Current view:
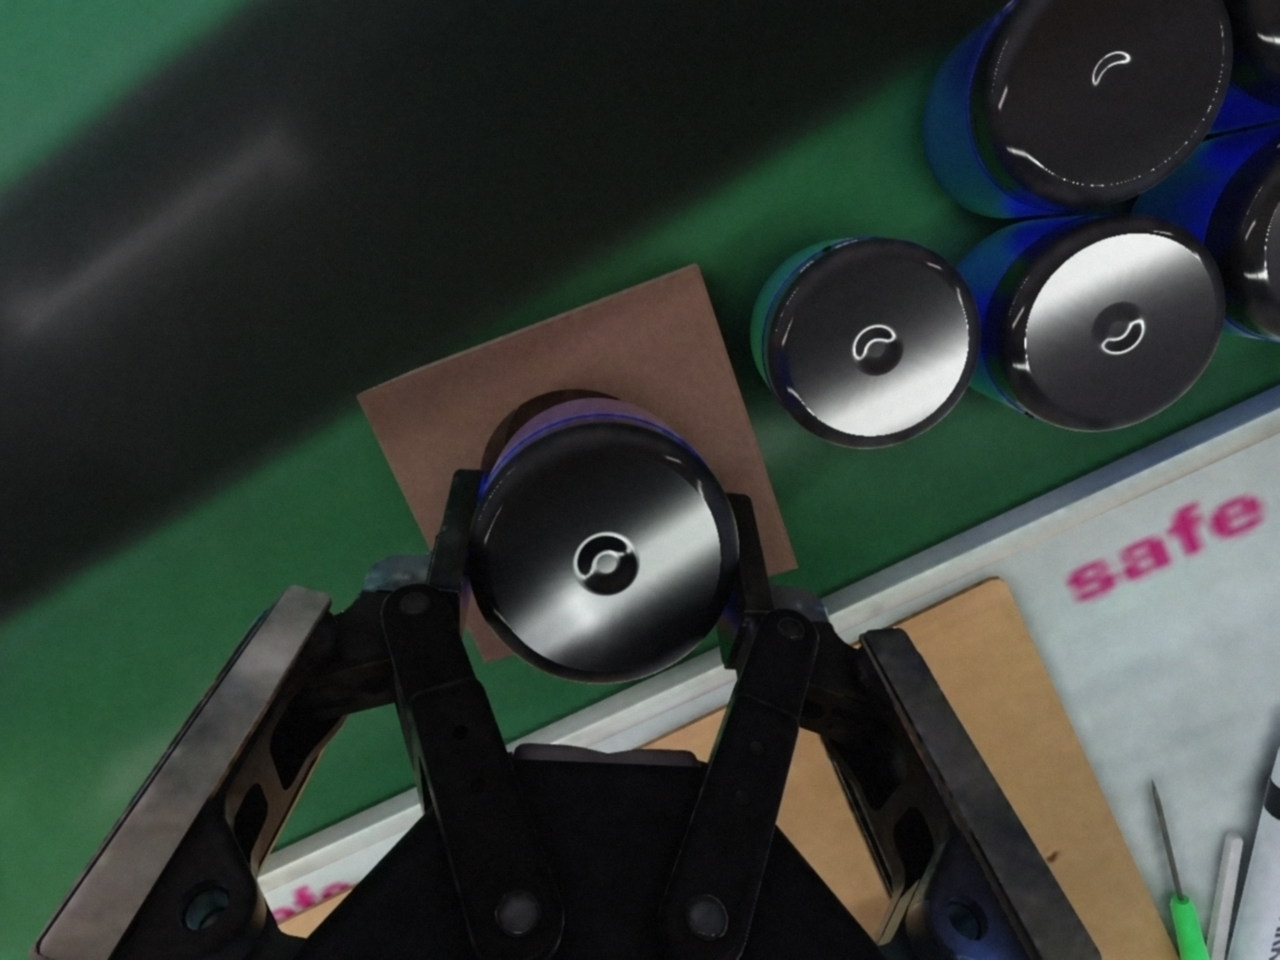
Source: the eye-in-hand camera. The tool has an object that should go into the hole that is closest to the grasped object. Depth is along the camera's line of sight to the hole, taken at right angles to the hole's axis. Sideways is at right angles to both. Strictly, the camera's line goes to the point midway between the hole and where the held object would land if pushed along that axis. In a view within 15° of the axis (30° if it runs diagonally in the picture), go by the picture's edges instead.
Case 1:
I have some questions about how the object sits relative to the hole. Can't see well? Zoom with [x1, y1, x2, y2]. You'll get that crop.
[430, 290, 850, 710]
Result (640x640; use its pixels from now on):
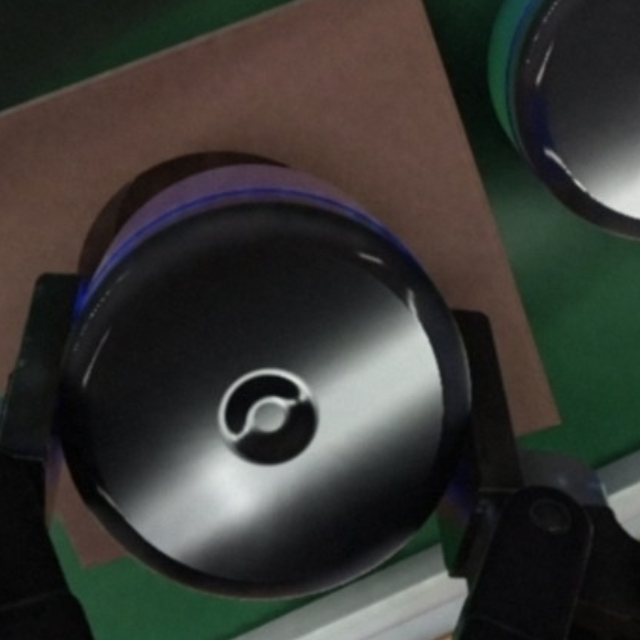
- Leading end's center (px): [253, 325]
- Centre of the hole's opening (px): [226, 301]
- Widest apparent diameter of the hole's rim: 305 px
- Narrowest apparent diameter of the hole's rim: 285 px
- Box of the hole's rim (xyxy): [76, 151, 378, 440]
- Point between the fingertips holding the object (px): [262, 315]
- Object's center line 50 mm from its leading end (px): [268, 410]
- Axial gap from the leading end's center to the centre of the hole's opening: 15.4 mm
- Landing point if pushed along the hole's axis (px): [261, 299]
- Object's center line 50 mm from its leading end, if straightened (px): [213, 442]

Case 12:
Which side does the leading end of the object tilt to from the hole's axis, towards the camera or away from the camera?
Away

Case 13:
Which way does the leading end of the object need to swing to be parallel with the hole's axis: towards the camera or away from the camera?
Towards

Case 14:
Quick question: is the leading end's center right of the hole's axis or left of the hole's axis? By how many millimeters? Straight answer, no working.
Right, 6.4 mm

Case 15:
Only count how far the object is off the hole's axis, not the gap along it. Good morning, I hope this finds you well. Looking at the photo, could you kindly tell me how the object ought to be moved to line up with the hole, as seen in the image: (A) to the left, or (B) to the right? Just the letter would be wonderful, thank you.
A

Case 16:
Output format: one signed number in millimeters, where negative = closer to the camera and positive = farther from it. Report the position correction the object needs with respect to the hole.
3.1

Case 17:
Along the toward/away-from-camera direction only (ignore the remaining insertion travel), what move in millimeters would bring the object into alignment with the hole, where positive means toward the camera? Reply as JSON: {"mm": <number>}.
{"mm": -3.1}

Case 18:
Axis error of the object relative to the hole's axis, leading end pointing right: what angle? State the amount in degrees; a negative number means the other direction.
-6

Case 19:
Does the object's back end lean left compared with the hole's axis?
No
